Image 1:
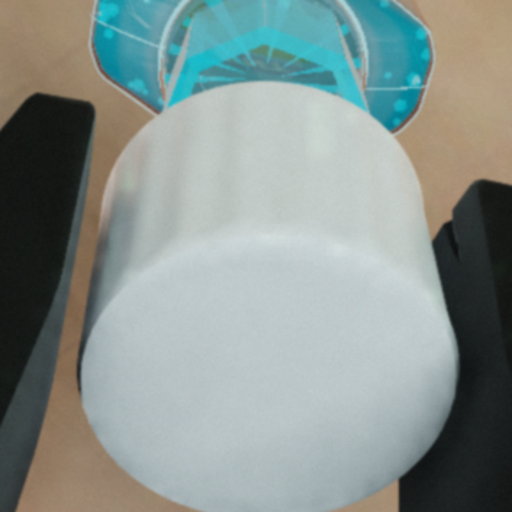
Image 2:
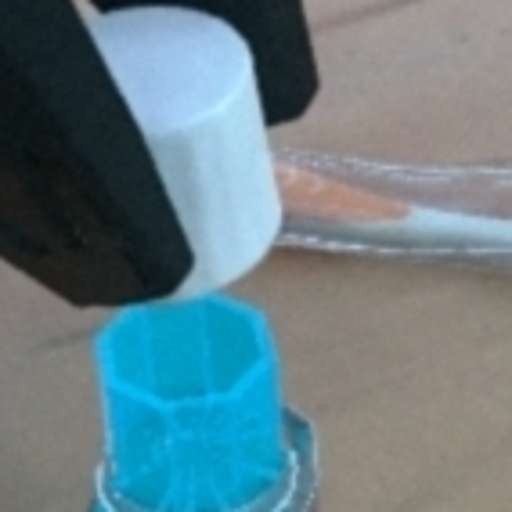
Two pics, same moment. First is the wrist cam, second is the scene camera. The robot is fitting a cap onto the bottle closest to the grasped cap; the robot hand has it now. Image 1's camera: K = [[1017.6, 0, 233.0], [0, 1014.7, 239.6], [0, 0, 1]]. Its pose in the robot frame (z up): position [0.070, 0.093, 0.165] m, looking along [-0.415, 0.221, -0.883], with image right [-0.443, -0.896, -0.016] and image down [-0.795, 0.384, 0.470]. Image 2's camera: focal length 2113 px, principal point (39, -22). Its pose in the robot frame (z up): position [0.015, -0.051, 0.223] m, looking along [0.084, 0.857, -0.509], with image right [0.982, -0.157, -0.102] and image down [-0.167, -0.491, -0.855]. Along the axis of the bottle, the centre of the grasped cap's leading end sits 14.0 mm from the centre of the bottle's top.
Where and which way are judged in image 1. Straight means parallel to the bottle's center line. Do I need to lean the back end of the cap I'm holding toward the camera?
Yes.
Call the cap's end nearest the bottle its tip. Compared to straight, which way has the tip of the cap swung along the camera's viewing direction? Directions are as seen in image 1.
Toward the camera
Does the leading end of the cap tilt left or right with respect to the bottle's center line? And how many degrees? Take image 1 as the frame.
0°
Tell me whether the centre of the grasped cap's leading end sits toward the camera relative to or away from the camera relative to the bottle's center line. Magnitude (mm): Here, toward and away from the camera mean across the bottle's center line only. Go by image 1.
away, 1.6 mm
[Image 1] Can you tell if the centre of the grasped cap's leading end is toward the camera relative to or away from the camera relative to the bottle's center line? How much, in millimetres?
away, 1.6 mm
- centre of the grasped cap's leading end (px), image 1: (262, 225)
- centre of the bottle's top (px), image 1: (265, 131)
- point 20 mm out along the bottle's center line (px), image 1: (269, 244)
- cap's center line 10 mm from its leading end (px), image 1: (265, 308)
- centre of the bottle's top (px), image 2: (185, 348)
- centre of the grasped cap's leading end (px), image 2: (159, 229)
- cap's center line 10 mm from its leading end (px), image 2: (142, 143)
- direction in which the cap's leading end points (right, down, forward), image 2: [0.19, 0.85, 0.49]
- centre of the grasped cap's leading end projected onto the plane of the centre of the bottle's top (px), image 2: (170, 343)
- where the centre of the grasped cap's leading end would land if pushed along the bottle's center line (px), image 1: (260, 149)
